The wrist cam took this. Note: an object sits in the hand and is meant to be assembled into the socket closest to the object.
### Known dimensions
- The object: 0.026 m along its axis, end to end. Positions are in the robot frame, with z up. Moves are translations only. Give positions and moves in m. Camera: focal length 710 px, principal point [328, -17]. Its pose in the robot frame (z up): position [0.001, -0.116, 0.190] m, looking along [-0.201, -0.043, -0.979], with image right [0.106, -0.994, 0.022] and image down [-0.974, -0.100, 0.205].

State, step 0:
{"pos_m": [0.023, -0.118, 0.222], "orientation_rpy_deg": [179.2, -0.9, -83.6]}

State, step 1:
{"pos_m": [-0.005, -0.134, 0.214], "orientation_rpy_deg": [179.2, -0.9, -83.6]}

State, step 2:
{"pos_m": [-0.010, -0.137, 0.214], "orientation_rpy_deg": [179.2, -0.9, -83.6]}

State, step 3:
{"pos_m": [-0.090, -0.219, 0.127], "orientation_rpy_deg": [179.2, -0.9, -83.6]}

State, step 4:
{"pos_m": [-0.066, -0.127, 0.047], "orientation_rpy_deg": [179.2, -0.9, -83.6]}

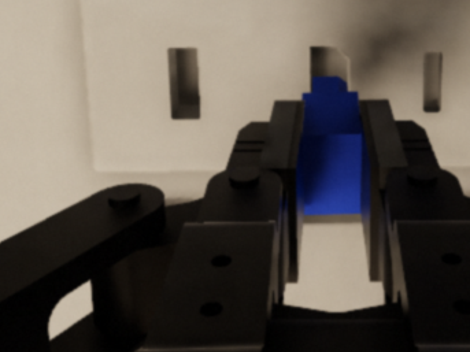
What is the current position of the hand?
[-0.066, -0.127, 0.047]

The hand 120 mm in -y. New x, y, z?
[-0.066, -0.247, 0.047]

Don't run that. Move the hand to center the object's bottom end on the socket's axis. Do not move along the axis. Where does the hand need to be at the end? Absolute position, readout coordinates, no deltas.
[-0.064, -0.127, 0.047]
